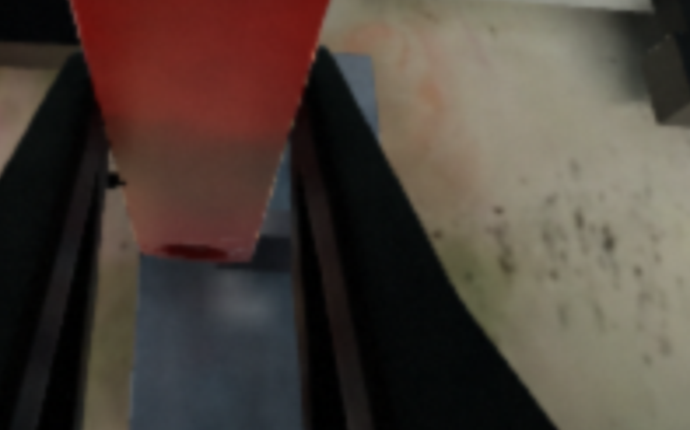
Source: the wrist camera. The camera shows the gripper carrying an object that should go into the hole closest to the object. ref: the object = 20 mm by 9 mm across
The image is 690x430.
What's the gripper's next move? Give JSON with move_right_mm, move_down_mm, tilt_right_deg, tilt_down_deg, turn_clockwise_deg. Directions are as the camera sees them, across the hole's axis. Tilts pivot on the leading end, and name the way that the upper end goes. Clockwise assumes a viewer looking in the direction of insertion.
{"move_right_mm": 14.1, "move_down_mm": 1.0, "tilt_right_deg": 0, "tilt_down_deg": 0, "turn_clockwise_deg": -1}
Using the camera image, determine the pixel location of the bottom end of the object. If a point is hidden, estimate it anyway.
(195, 232)
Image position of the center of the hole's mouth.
(271, 240)
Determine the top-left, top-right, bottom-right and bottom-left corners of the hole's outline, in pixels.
(215, 206), (326, 212), (330, 275), (215, 268)
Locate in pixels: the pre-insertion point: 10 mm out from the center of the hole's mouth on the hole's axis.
(275, 230)
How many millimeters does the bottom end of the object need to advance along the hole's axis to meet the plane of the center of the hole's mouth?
Unclear when looking along the axis: about 0 to 8 mm. A side view would settle it.
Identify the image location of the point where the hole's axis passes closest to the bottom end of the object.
(272, 238)
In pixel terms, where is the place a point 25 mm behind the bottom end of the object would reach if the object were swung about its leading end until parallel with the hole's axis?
(195, 203)
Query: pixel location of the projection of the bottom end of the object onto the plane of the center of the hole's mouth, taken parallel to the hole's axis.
(195, 234)
